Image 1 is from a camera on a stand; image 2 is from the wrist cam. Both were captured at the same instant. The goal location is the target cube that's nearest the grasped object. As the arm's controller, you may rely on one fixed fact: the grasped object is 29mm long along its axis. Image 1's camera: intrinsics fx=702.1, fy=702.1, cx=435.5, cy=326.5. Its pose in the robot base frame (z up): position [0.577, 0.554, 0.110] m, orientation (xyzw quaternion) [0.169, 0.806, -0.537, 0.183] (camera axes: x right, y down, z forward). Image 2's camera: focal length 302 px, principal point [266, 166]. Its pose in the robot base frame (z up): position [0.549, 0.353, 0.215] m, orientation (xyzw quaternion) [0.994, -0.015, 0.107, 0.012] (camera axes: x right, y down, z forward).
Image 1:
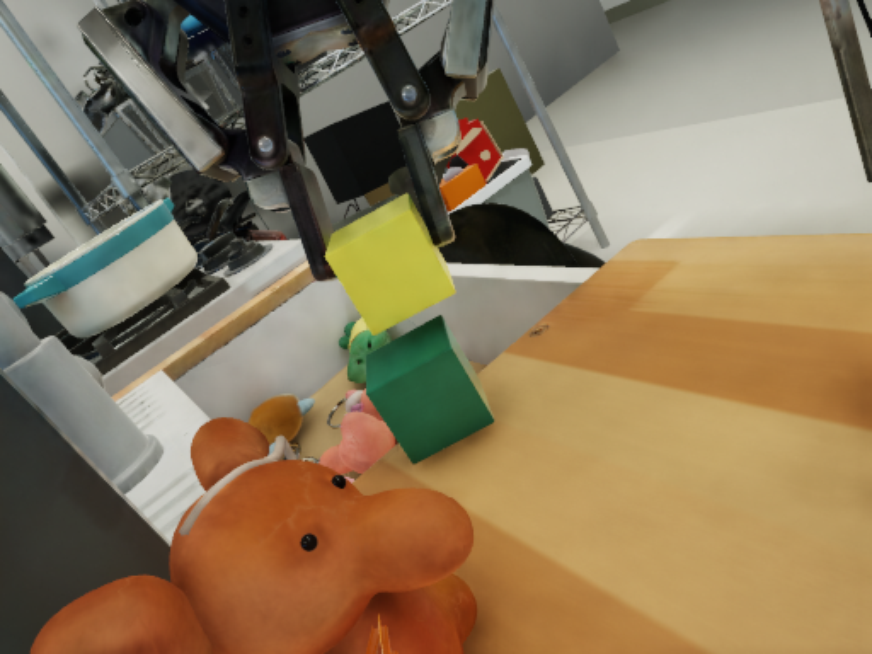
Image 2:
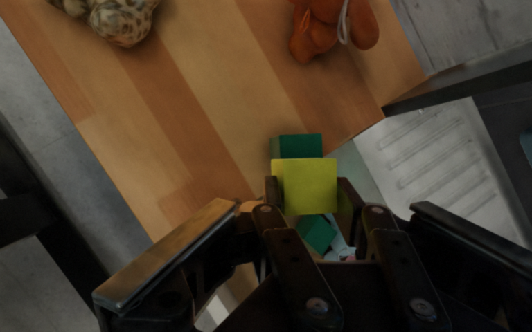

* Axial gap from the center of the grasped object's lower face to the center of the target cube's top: 8 mm
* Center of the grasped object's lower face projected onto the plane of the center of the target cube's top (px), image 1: [425, 321]
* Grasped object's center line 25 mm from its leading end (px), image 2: [308, 186]
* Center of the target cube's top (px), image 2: [302, 156]
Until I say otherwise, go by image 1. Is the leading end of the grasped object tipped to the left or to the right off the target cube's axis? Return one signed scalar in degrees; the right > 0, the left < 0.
-1
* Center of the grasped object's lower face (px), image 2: [294, 181]
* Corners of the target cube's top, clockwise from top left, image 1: [364, 355], [441, 313], [451, 347], [364, 394]
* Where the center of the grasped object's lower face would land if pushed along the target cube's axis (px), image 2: [290, 181]
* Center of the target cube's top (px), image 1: [405, 351]
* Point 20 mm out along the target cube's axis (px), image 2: [313, 156]
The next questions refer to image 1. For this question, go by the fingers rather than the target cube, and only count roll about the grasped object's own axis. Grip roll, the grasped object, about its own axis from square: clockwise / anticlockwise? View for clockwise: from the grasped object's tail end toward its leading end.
Anticlockwise
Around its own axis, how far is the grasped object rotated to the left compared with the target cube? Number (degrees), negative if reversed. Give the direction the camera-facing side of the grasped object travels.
1
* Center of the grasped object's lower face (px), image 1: [412, 300]
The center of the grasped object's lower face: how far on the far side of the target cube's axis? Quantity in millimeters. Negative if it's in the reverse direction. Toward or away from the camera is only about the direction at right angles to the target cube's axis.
14
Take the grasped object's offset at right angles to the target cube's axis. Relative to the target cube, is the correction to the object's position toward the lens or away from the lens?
Toward the lens
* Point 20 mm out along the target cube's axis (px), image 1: [372, 298]
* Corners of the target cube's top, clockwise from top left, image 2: [279, 134], [322, 133], [324, 177], [281, 180]
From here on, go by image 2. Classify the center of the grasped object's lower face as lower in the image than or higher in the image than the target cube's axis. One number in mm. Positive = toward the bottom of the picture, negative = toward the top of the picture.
16
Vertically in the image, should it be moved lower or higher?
Higher
